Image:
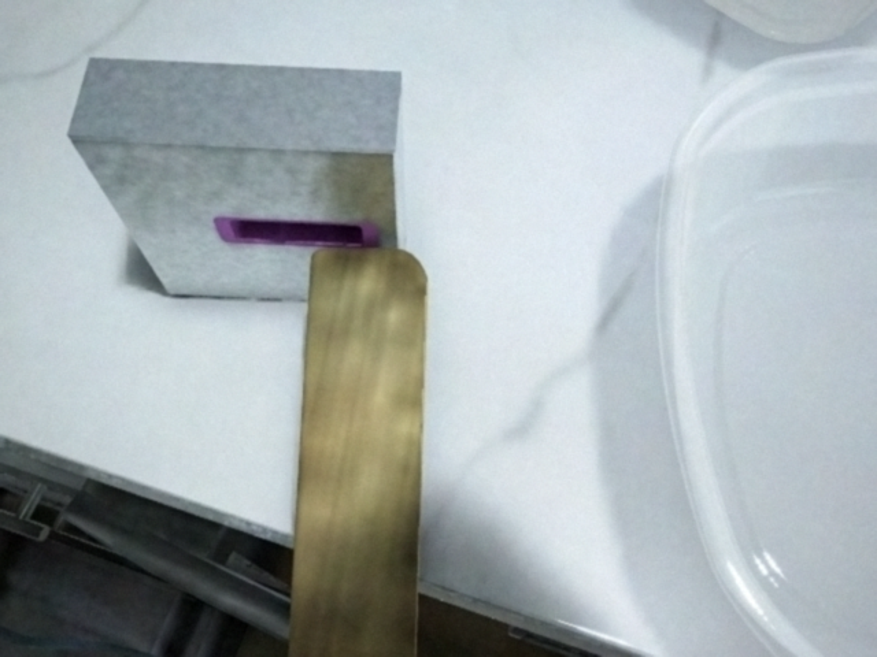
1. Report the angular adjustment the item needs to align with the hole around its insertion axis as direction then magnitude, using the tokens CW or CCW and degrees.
CCW 4.5
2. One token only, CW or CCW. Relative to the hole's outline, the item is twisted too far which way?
CW
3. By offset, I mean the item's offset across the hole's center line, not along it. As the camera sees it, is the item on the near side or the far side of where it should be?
the far side
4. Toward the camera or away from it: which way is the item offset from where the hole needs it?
Away
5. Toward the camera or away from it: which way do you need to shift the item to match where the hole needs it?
Toward
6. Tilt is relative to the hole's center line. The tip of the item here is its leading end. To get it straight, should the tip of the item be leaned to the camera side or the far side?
Lean it 5.3° to the camera side.
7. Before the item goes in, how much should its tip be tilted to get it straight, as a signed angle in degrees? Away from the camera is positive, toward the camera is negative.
-5.3°
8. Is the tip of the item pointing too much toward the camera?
No
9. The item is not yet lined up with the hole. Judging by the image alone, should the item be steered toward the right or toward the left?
Toward the left
